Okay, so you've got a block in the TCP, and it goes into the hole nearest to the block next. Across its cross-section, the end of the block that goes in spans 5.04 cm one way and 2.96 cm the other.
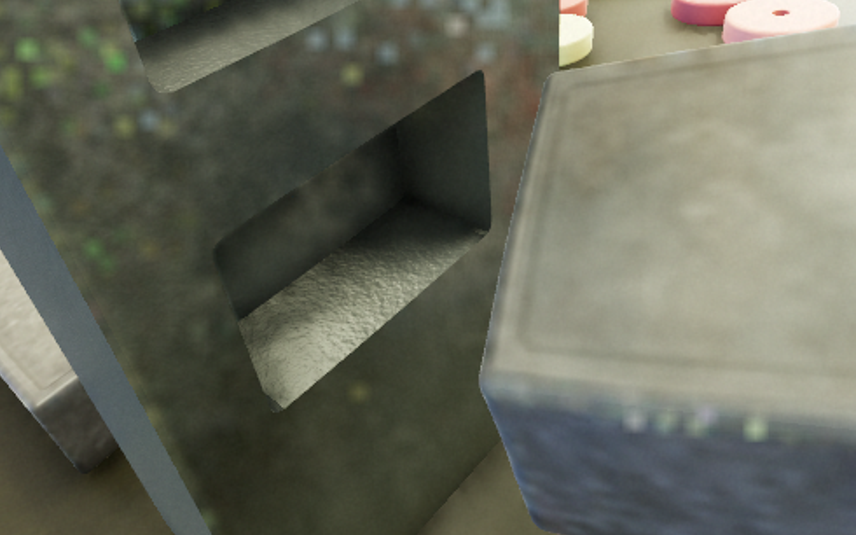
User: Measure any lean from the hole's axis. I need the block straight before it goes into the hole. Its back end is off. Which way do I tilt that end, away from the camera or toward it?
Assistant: Toward the camera.
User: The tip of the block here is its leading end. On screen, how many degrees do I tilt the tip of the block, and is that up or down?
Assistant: 23°, up
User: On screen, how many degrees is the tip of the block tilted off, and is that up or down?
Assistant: 23°, down
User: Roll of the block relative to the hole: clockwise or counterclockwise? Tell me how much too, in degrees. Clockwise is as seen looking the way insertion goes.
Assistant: Counterclockwise, 10 degrees
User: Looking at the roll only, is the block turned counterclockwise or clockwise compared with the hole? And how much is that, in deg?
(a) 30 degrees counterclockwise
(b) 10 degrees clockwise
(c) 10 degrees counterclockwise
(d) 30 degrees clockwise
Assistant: c
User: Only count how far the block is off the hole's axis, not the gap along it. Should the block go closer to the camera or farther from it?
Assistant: Closer
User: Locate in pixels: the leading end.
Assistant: (533, 280)
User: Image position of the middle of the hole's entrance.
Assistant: (381, 236)
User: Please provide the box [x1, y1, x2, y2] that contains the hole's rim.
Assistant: [207, 64, 492, 420]
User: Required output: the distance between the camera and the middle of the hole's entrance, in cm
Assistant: 9.5 cm
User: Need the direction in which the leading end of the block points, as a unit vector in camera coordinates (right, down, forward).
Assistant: [-0.85, 0.04, 0.53]
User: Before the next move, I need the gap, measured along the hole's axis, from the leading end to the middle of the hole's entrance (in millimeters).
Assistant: 23 mm
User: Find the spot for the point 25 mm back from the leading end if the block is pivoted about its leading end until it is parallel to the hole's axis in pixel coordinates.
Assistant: (763, 377)
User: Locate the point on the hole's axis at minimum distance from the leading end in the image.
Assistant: (519, 298)
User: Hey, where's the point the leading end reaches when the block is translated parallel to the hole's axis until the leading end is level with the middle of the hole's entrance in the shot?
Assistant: (394, 222)
